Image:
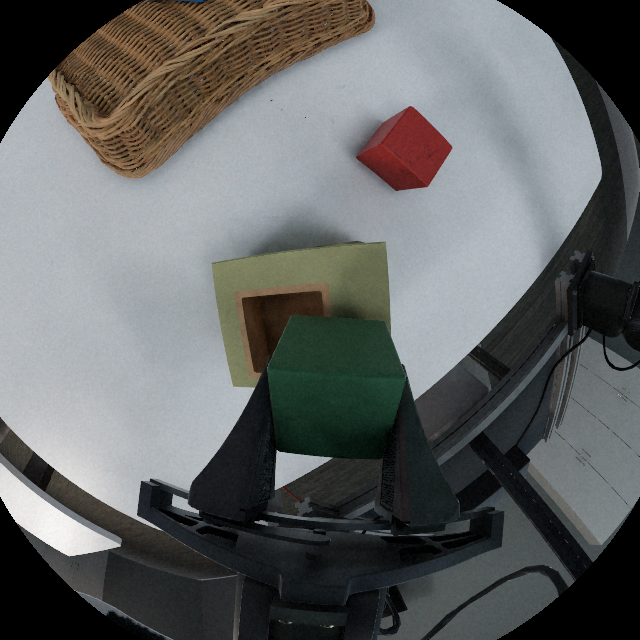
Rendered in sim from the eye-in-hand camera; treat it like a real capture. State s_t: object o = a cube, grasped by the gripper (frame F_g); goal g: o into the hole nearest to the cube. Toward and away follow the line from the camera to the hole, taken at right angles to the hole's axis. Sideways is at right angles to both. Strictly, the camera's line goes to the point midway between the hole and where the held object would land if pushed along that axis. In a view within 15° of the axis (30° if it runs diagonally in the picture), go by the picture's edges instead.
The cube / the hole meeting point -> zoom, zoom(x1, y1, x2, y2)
zoom(180, 220, 480, 520)
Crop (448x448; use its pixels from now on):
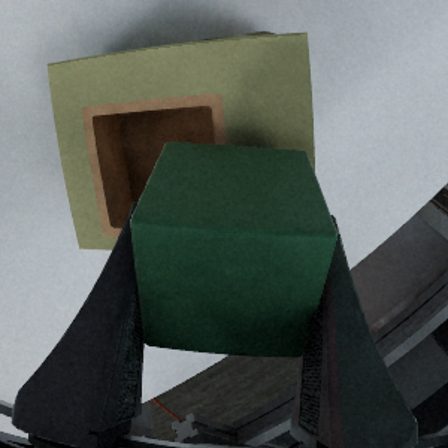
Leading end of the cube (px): (232, 205)
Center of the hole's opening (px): (156, 172)
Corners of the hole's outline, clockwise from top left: (91, 116), (211, 105), (223, 227), (110, 228)
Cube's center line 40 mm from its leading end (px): (227, 278)
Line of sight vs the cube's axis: 32 degrees
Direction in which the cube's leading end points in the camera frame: [0.09, -0.39, 0.91]
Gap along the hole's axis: 11.0 mm
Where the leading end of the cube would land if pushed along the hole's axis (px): (235, 195)
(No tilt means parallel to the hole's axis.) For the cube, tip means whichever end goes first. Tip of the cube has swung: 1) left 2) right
1
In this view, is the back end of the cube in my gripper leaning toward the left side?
No
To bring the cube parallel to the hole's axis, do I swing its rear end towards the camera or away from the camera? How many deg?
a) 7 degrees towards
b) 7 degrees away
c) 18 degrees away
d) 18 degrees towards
a
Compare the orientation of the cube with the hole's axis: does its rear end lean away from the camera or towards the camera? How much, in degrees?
Away, 7 degrees
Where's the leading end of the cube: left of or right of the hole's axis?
Right
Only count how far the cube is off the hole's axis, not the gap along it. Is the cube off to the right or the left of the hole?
It's off to the right.
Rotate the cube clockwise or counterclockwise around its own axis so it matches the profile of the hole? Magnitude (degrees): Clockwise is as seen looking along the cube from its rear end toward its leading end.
Counterclockwise, 9 degrees
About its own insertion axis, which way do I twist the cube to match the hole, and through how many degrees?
Counterclockwise, through 9 degrees.
